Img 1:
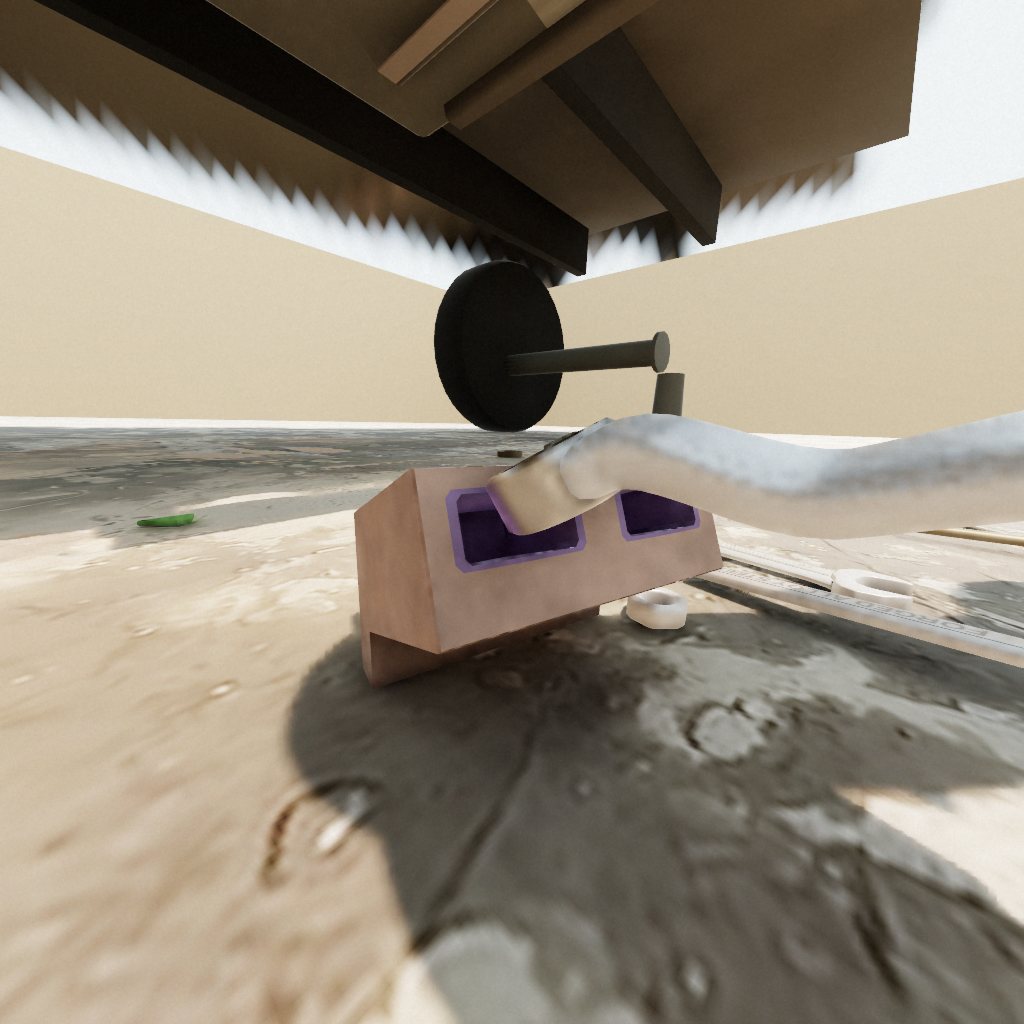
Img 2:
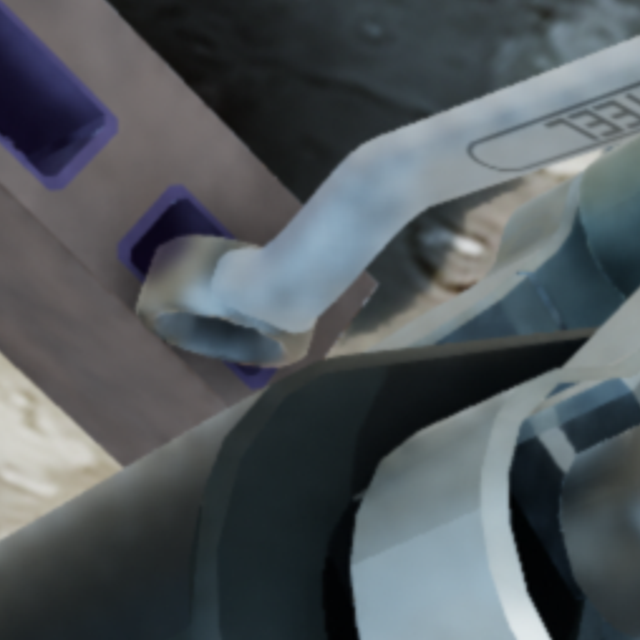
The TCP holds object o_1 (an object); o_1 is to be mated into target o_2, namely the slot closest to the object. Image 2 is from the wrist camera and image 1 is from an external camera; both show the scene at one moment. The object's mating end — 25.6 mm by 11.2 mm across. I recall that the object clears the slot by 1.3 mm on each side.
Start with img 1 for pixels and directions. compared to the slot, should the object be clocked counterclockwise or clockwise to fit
clockwise

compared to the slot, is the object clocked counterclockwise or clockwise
counterclockwise

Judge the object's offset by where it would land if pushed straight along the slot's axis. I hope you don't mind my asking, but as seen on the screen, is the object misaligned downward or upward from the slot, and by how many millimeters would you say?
Upward, 6 mm

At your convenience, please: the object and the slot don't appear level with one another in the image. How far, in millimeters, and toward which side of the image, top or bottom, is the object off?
Toward the top, 6 mm
